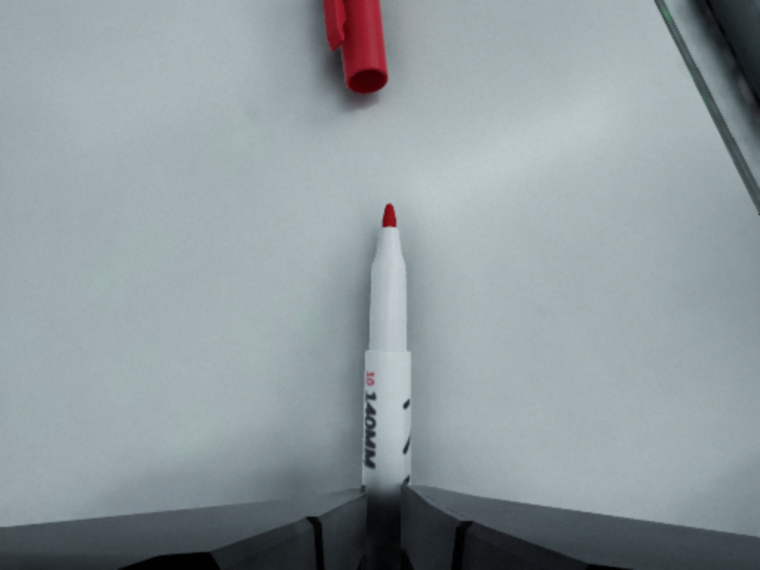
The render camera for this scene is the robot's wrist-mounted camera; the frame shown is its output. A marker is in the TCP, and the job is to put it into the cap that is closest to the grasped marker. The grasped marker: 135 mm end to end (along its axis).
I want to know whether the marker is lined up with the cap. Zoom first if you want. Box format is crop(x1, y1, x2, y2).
crop(230, 0, 610, 380)
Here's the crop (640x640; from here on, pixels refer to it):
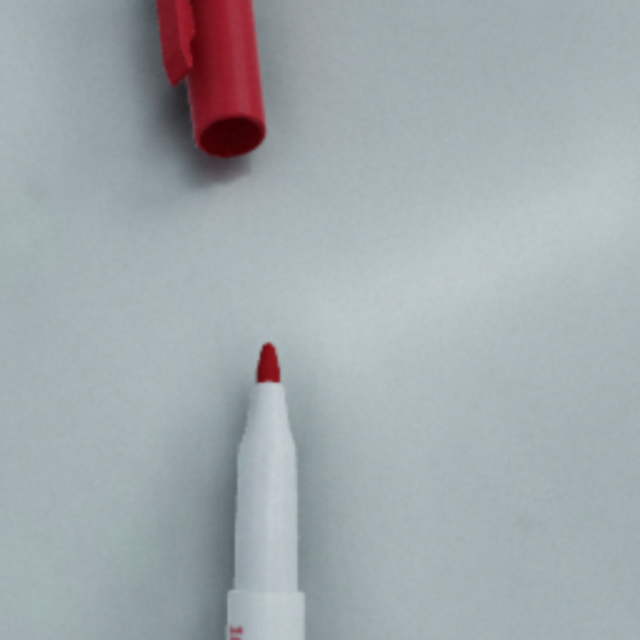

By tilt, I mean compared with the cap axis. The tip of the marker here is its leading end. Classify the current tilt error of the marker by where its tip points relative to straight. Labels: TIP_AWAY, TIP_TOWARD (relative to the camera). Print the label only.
TIP_AWAY

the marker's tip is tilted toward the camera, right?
no

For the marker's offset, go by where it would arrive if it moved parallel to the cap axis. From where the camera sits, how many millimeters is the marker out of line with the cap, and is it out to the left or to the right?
2 mm, to the right

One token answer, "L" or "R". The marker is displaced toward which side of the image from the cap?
R

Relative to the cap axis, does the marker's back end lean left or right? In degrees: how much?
7° left

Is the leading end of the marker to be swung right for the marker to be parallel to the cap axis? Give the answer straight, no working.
No

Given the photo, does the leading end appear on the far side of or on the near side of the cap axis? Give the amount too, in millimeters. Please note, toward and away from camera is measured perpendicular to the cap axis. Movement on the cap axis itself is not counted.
3 mm to the near side

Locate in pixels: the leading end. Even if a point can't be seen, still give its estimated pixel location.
(268, 343)

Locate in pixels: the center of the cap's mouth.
(230, 137)

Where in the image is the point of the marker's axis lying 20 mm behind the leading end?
(267, 479)

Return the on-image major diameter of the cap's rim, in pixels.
63

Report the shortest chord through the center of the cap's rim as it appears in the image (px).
38

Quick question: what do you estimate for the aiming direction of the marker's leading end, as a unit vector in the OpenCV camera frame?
[0.01, -0.98, 0.18]

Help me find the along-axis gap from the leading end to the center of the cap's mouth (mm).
32

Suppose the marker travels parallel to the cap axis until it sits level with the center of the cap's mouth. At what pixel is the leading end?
(240, 124)

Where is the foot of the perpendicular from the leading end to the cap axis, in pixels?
(257, 349)
